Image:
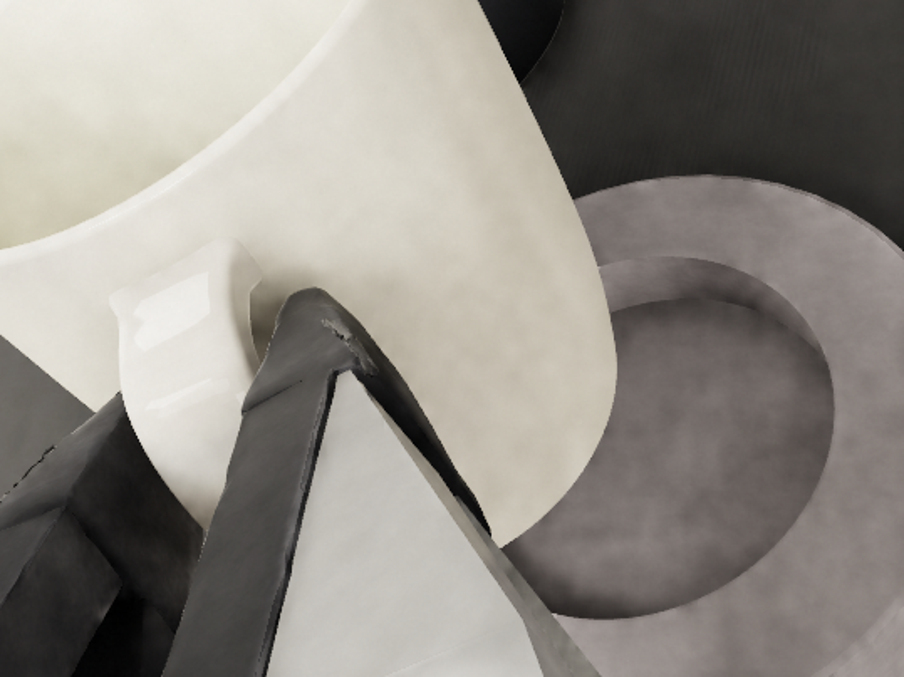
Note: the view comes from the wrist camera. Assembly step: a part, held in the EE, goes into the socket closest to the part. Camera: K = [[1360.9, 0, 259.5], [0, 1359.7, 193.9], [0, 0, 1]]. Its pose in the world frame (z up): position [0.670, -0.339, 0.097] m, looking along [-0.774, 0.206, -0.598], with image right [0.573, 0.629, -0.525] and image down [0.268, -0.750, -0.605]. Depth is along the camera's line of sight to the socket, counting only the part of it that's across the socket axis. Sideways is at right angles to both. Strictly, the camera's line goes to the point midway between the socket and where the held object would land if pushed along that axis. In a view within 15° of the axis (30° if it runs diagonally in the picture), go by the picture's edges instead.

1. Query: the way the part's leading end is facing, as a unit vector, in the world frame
[0.07, -0.06, -1.00]
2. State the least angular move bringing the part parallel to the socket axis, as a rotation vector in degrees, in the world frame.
[3, 4, 0]
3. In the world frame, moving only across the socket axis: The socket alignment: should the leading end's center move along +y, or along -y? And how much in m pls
+y, 0.0207 m
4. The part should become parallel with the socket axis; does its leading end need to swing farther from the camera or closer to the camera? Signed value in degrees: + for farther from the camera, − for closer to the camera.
+5
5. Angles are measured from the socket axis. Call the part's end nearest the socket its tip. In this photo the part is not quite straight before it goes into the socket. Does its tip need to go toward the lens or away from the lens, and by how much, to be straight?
Away from the lens, 5°
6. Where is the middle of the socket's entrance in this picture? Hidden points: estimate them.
x=619, y=423
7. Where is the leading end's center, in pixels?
x=441, y=417
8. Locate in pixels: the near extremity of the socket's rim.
x=748, y=569
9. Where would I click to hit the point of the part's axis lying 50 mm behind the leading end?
x=279, y=213
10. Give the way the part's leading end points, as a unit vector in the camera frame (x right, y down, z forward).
[0.53, 0.66, 0.53]
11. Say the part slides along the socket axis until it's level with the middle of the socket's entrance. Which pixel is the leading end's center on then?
x=512, y=497
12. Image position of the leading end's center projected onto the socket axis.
x=556, y=336
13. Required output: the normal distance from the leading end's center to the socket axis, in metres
0.0224 m
